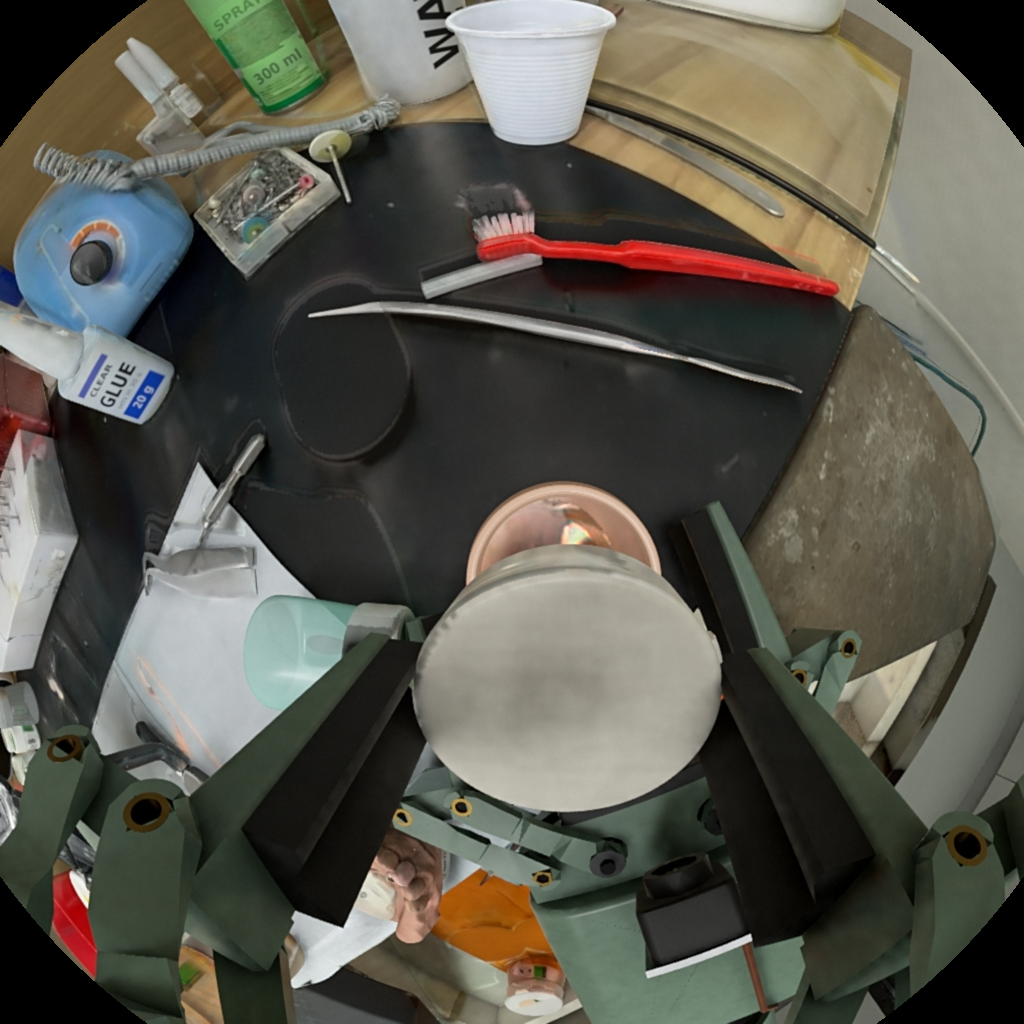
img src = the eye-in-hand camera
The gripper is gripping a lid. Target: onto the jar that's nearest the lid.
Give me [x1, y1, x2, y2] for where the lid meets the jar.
[310, 430, 820, 940]
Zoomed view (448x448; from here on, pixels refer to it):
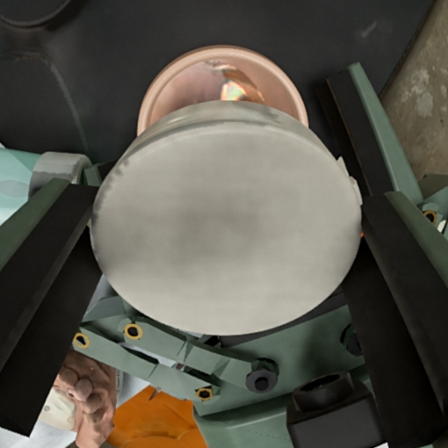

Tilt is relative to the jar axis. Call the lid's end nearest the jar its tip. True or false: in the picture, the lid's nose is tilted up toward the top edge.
True

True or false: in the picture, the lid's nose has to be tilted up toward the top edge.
False

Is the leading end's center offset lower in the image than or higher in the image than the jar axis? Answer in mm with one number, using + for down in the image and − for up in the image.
17.4

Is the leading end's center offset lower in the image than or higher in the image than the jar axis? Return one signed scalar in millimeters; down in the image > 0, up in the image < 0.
17.4
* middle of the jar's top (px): (223, 134)
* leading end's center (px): (226, 208)
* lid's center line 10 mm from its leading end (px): (226, 232)
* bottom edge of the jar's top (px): (222, 220)
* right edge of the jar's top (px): (310, 132)
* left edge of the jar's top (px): (136, 134)
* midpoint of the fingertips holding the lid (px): (226, 224)
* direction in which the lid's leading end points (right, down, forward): [0.11, -0.22, 0.97]
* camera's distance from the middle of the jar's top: 10.8 cm

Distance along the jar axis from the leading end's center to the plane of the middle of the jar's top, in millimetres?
Hard to tell when looking along the axis: probably 9 to 21 mm. A look from the side would settle it.
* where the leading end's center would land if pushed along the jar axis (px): (224, 194)
